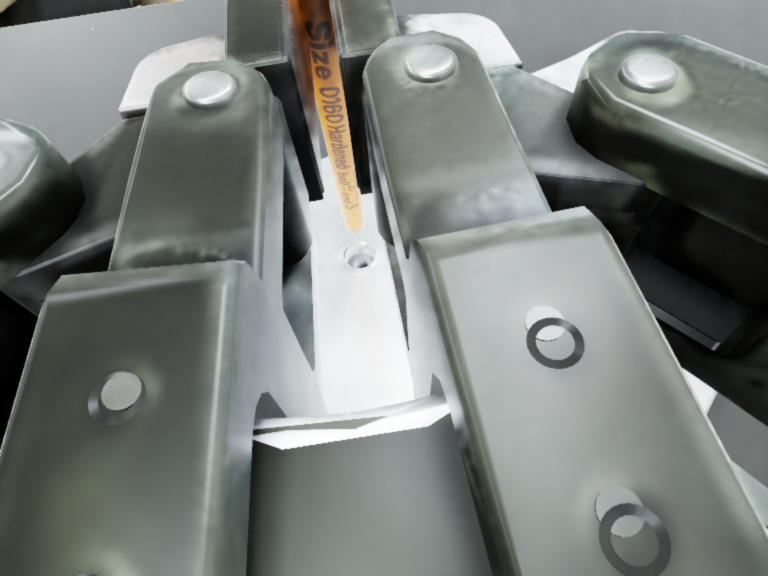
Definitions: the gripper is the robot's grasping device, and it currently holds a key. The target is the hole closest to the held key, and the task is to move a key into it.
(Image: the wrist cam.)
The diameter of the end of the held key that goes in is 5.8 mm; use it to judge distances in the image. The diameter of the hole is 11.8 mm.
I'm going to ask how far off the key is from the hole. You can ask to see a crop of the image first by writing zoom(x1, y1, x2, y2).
zoom(290, 170, 430, 310)
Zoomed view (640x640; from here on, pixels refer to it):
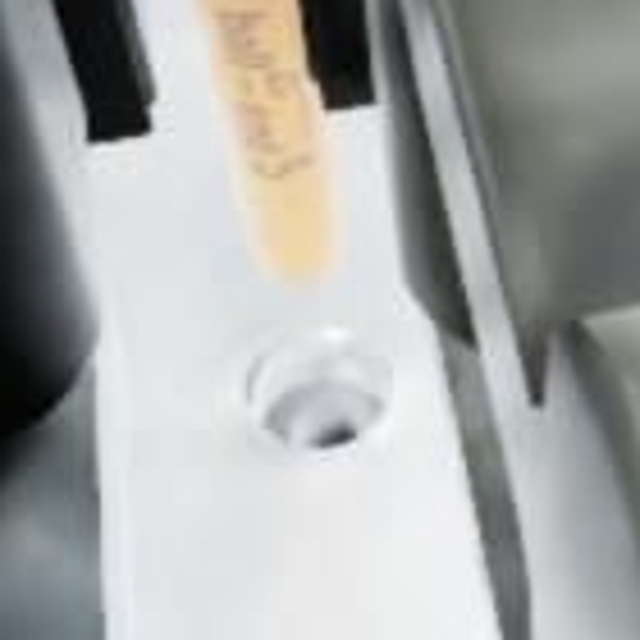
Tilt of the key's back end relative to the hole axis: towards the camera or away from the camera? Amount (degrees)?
towards, 21 deg
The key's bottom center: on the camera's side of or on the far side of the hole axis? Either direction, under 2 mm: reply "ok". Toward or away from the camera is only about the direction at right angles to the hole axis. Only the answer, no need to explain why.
far side
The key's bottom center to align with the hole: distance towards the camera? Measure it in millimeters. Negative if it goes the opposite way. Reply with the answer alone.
7.4
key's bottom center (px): (303, 280)
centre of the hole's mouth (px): (318, 388)
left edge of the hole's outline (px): (250, 398)
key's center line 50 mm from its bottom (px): (258, 32)
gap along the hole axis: 5.6 mm
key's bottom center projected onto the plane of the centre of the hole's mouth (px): (309, 321)
